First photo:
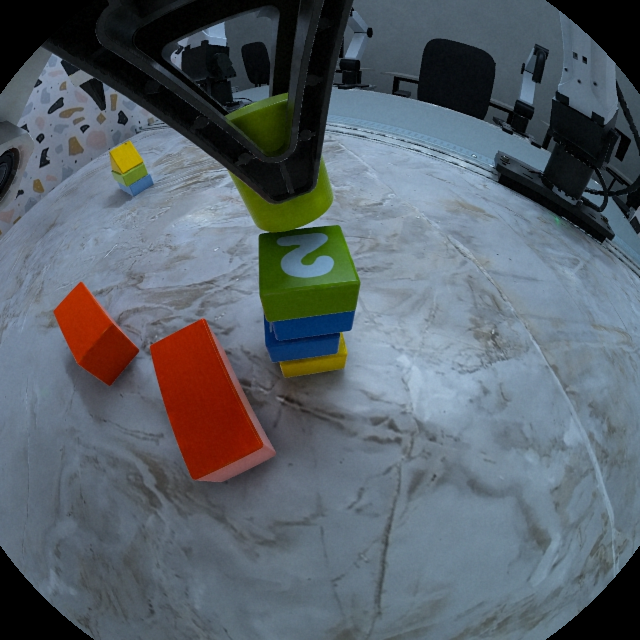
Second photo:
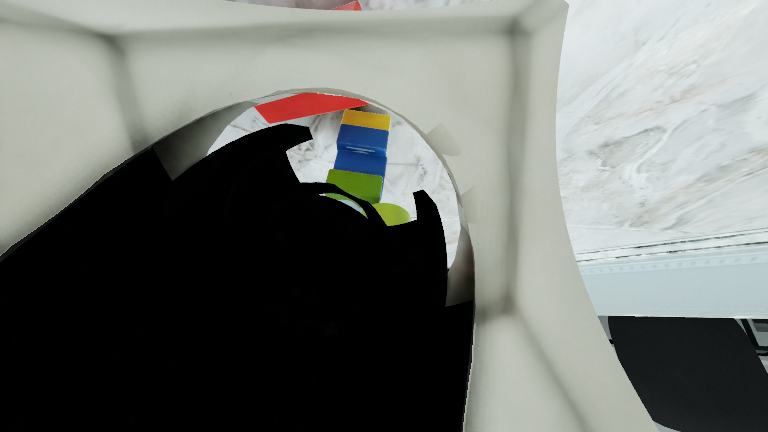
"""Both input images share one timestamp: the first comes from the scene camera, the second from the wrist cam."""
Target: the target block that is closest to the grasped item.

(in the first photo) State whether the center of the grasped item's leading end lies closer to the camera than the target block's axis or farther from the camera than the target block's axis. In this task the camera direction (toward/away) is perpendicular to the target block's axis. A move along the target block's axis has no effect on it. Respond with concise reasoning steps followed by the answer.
The first photo: leading end at [293, 207], target block at [304, 253]
The second photo: leading end at [385, 220], target block at [352, 207]
Let g be the gap along the axis, d the offset away from the first photo's camera, and s the offset to the right in the first photo
s ≈ -2.6 mm
In the first photo it looks 16.2 mm out along the axis: 0.75 g + 0.67 d + 0.01 s = 16.2
In the second photo it looks 18.2 mm across the axis (right is positive): 1.0 d + 0.05 s = 18.2
Solving: g = 5.3 mm, d = 18.3 mm
Final answer: farther

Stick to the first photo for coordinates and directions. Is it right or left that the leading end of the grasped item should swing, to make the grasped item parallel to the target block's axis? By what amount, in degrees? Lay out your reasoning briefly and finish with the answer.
Leading end at [293, 207]
30 mm back along its center line: [262, 128]
If it were straight, that would be at [288, 123]
The difference has a component of 26.6 px left
At about 3.52 px/mm, that's 26.6 / 3.52 = 7.6 mm
Its tail end leans asin(7.6 / 30) = 15° that way, so its leading end points right
Final answer: 15° left

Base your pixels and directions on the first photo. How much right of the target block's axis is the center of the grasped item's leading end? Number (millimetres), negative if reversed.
-2.6

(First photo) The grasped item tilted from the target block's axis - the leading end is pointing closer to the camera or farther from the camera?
closer
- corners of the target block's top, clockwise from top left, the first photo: [257, 232], [340, 222], [363, 281], [259, 296]
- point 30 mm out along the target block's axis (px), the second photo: [342, 260]
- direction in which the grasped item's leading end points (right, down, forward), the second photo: [0.03, -0.76, 0.65]
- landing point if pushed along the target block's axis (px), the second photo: [386, 211]
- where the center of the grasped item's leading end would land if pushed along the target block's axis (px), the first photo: [294, 220]
